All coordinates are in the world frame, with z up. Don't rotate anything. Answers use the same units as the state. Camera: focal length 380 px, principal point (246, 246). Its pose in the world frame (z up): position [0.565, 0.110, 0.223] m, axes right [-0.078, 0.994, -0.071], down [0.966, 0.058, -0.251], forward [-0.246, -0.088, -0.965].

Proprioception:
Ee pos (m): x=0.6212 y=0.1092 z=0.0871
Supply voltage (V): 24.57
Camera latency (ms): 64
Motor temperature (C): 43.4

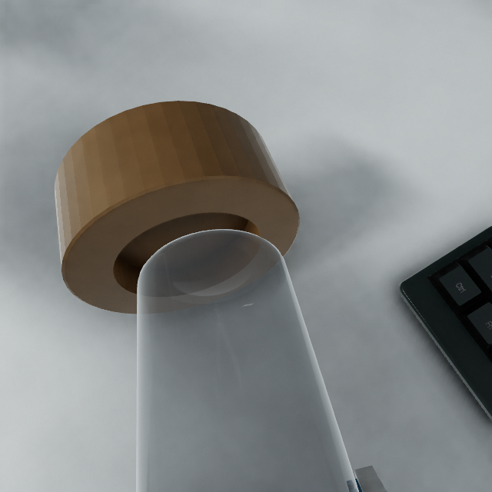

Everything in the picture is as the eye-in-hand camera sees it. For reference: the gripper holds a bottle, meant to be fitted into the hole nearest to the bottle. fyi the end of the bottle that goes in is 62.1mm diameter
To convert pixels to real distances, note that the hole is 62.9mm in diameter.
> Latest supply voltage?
24.57 V

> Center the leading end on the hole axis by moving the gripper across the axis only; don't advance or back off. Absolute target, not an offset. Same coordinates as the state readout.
x=0.6227 y=0.1027 z=0.0922

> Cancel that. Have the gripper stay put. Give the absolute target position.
x=0.6212 y=0.1092 z=0.0871
